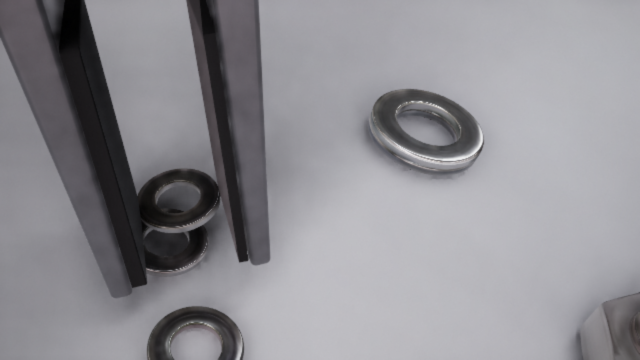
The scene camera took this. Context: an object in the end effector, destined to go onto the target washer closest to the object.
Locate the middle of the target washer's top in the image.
[166, 238]

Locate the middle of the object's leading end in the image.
[179, 201]

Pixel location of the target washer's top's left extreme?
[122, 236]

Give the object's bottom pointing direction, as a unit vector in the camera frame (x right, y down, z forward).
[-0.01, 0.70, 0.71]

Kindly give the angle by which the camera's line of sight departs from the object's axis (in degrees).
44 degrees

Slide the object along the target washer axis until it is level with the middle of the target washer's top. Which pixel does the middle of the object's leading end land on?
[178, 214]

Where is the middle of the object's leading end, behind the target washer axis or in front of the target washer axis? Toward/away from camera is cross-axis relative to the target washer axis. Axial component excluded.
Behind

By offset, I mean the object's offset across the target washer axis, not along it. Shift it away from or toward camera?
Toward

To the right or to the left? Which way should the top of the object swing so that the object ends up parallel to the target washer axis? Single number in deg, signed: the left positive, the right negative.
-11

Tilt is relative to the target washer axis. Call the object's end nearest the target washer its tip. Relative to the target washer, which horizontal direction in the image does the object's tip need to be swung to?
Left

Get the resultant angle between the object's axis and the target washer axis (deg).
11 degrees
